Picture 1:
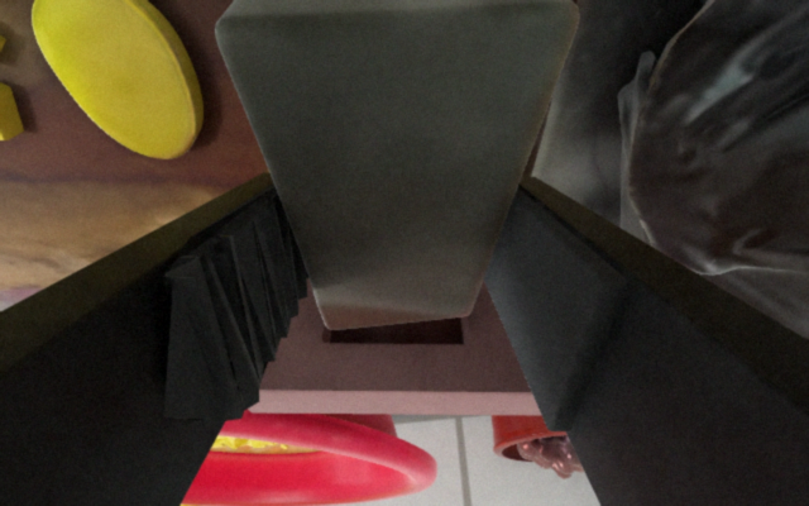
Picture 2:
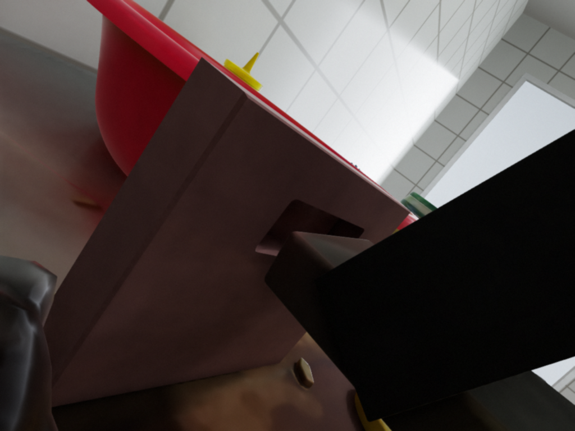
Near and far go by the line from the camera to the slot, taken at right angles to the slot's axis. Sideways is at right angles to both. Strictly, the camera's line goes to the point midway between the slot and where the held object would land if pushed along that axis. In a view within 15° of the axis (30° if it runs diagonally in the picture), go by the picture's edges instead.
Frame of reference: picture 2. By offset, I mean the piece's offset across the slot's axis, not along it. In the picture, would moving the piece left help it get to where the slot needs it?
No
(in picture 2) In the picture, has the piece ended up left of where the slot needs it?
Yes
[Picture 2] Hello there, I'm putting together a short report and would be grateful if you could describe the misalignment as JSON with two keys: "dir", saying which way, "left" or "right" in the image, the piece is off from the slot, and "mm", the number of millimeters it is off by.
{"dir": "left", "mm": 3.0}
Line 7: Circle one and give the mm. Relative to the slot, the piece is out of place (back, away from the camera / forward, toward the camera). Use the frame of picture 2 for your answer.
Back, away from the camera, 0.8 mm
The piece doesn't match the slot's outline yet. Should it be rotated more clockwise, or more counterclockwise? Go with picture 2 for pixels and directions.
It should be rotated more clockwise.
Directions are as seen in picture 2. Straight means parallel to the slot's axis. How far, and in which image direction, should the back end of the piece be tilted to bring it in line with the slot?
4° to the left
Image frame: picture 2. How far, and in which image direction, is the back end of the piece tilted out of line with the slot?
4° to the right
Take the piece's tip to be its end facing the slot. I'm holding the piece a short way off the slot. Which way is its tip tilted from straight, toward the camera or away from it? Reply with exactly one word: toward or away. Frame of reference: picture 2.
away
